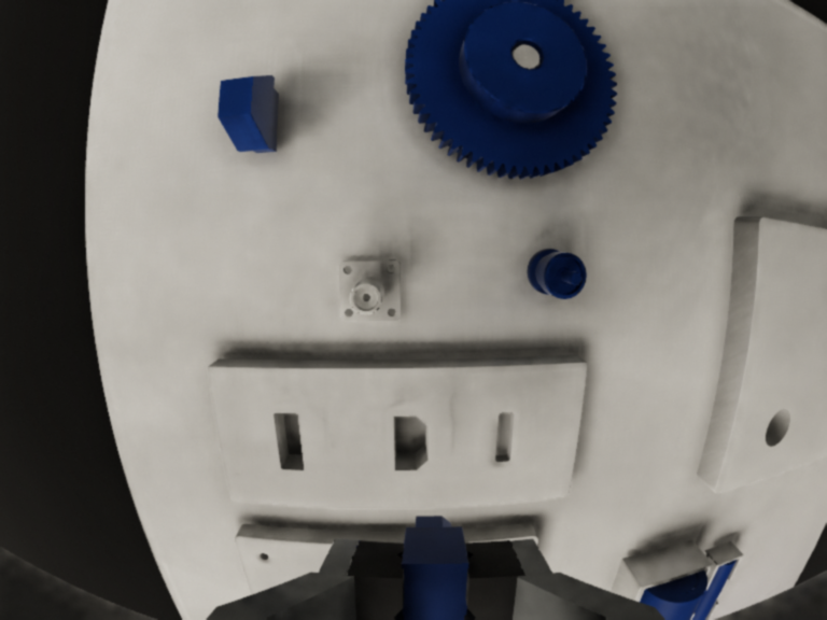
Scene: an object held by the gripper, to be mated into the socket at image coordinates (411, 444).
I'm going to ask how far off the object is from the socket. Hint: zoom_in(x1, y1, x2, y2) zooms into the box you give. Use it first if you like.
zoom_in(270, 290, 600, 620)
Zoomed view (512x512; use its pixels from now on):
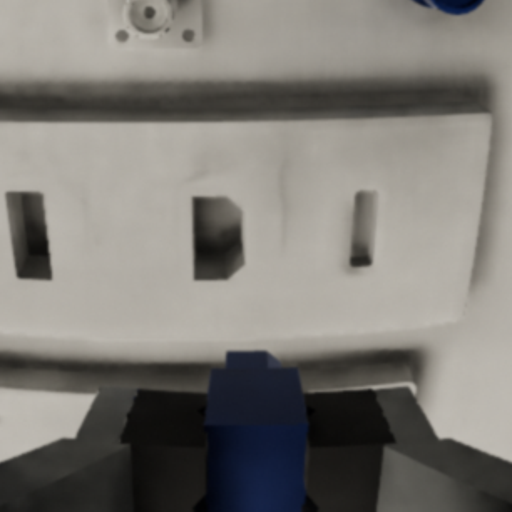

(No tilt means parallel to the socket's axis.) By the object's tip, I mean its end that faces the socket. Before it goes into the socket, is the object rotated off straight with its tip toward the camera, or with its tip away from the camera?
It's rotated with its tip away from the camera.

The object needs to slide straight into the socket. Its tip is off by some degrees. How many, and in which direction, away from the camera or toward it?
14 degrees, away from the camera.

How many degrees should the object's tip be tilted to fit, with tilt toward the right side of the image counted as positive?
-3°

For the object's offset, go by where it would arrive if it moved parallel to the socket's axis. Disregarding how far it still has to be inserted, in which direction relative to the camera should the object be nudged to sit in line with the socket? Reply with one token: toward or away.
toward

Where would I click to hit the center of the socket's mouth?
(219, 239)

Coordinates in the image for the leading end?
(253, 397)

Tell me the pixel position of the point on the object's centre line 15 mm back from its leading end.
(254, 447)

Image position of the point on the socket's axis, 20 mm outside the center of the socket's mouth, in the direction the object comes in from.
(222, 295)

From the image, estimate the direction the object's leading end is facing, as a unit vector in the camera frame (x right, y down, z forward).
[0.03, 0.07, 1.00]

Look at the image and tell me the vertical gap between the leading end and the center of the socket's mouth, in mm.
35

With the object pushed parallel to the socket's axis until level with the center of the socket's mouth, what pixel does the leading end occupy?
(240, 282)

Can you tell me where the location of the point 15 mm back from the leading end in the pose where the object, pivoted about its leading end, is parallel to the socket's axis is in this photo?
(261, 466)

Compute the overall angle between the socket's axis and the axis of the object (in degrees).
14
